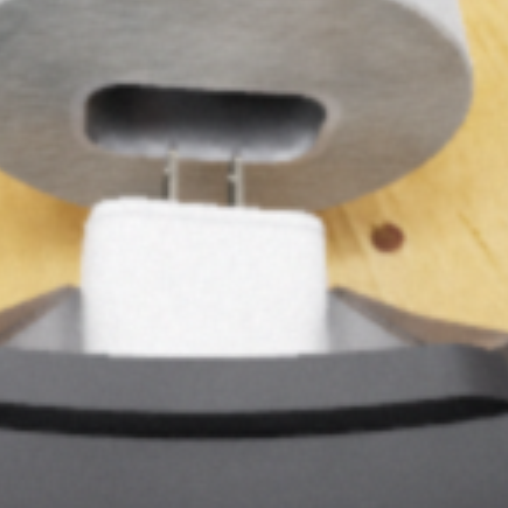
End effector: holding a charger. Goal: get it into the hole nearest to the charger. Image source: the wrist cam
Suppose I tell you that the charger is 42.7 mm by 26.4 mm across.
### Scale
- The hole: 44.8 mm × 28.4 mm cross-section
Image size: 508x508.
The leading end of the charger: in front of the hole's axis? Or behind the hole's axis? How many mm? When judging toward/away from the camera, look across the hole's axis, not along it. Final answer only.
behind, 7.8 mm

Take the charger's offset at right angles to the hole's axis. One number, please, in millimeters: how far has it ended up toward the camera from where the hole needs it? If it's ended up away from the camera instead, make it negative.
-7.8 mm

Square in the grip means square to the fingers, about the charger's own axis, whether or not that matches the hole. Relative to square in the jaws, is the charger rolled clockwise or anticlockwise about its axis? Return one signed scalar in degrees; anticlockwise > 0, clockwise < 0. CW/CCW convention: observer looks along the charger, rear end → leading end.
-13

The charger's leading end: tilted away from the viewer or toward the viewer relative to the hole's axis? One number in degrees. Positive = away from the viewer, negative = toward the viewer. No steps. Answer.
-1

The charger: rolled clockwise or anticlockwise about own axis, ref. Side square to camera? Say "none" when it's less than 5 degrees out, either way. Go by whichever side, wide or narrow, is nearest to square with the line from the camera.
clockwise

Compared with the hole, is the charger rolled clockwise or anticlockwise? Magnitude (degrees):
clockwise, 8 degrees

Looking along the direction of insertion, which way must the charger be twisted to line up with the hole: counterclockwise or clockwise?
counterclockwise

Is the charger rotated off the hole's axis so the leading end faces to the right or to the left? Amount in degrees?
0 degrees

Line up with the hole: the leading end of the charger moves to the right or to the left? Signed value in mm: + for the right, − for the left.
0.1

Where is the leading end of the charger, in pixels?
[203, 154]

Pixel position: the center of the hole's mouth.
[203, 126]

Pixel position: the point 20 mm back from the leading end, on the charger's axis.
[202, 249]

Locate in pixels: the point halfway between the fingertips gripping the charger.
[196, 307]

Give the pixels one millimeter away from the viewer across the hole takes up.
2.5

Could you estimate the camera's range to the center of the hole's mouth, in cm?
16.8 cm

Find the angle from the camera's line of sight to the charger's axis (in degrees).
65 degrees

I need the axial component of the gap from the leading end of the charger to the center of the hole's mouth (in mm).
2.1 mm

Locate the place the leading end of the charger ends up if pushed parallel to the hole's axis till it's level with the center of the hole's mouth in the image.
[203, 145]
